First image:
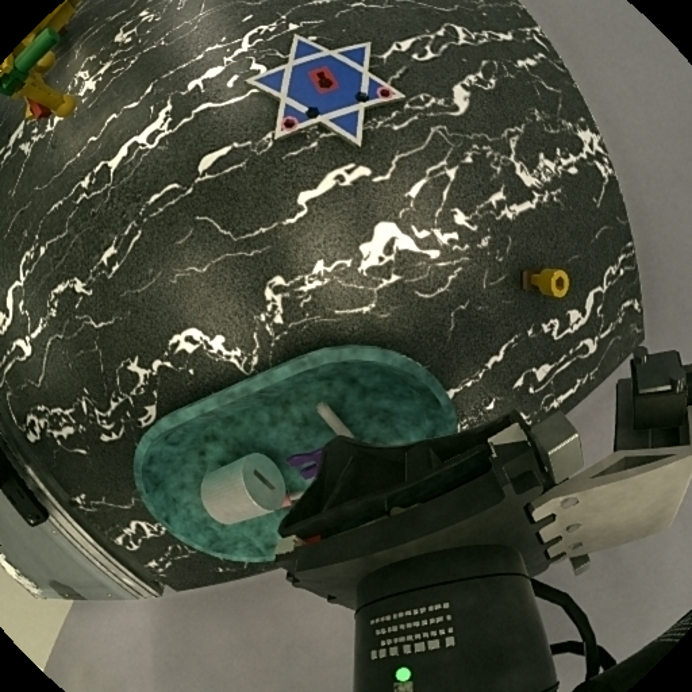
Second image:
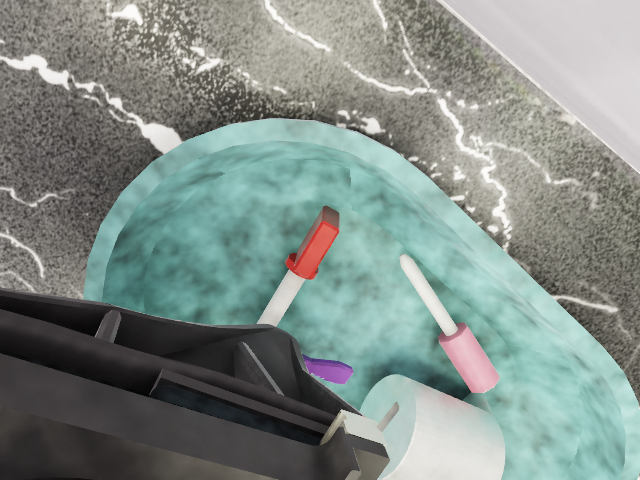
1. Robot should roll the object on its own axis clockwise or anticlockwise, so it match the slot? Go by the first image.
clockwise

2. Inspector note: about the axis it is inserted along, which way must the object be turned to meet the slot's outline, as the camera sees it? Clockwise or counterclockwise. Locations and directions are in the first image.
clockwise

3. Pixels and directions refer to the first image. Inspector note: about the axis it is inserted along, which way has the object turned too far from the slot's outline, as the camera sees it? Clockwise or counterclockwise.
counterclockwise

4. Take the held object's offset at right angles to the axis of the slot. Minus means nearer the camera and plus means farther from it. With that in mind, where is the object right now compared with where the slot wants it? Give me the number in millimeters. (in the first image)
+6.7 mm

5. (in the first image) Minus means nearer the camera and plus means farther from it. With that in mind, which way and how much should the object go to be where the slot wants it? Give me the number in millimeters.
-6.7 mm

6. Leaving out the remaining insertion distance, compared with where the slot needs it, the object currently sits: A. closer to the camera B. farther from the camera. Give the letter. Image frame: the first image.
B

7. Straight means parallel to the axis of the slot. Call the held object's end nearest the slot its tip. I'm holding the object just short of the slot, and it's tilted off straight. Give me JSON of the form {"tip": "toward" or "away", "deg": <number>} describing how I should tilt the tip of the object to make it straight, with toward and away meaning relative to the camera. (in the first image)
{"tip": "away", "deg": 2}

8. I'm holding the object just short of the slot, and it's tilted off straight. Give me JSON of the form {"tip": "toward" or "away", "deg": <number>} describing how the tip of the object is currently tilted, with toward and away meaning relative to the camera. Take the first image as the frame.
{"tip": "toward", "deg": 2}
